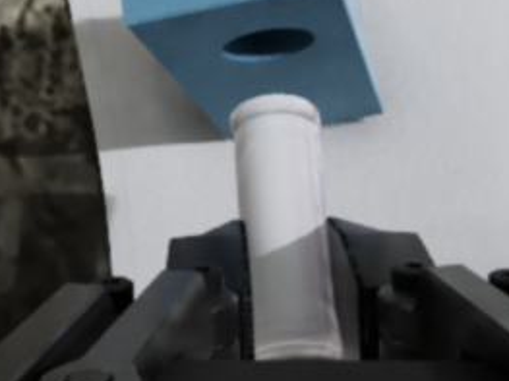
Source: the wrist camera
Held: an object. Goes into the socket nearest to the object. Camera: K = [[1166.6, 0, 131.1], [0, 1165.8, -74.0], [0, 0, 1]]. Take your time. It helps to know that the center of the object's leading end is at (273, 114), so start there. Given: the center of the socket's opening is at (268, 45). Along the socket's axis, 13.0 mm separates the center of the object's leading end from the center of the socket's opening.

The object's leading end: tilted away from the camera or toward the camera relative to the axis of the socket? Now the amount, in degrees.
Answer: Away, 13 deg
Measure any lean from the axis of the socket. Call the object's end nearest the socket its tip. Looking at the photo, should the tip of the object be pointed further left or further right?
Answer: It should be pointed further left.
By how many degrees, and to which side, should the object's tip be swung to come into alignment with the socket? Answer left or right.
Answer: 4 degrees, left
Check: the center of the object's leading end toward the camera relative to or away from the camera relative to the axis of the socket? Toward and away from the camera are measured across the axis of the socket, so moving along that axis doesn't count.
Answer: Away
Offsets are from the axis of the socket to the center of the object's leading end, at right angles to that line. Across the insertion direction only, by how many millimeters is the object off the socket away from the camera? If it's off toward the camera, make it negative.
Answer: +6.2 mm
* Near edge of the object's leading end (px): (270, 93)
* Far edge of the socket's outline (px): (270, 59)
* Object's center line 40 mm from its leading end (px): (291, 307)
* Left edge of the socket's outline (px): (221, 52)
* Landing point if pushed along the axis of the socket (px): (263, 55)
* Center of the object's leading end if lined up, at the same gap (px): (278, 105)
